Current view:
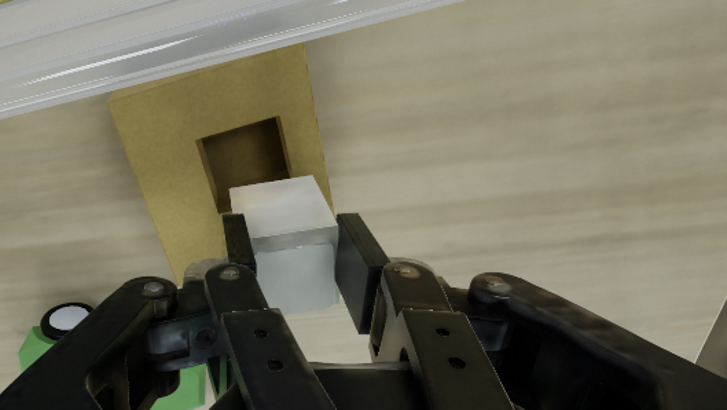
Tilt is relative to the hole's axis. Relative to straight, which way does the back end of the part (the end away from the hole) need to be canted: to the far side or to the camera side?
Camera side
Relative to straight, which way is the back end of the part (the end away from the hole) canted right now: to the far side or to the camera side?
Far side
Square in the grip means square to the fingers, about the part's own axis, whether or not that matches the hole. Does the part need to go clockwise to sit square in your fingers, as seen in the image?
Yes
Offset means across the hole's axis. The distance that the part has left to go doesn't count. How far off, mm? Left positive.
-5.3 mm
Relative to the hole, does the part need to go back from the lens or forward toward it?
Forward toward the lens, 19.9 mm.
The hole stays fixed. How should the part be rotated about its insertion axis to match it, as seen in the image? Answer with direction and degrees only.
counterclockwise 7 degrees
